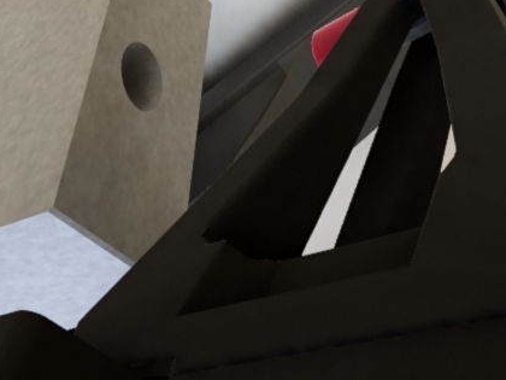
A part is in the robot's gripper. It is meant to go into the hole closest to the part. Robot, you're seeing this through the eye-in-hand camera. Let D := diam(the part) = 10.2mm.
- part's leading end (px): (321, 58)
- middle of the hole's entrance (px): (142, 76)
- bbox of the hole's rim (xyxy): [121, 42, 162, 111]
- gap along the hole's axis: 34.9 mm
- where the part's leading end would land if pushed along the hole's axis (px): (171, 112)
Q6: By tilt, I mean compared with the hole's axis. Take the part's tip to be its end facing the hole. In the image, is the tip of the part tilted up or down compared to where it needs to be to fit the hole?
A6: down
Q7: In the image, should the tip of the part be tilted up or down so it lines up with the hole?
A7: up
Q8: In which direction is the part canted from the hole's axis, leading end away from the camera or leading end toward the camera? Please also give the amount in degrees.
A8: away, 8°
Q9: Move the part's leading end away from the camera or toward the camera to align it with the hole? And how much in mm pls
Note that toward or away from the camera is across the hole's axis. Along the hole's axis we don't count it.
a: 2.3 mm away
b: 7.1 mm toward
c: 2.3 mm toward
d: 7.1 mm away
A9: b
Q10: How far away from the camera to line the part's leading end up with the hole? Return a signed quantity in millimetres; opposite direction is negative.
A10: -7.1
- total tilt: 11°
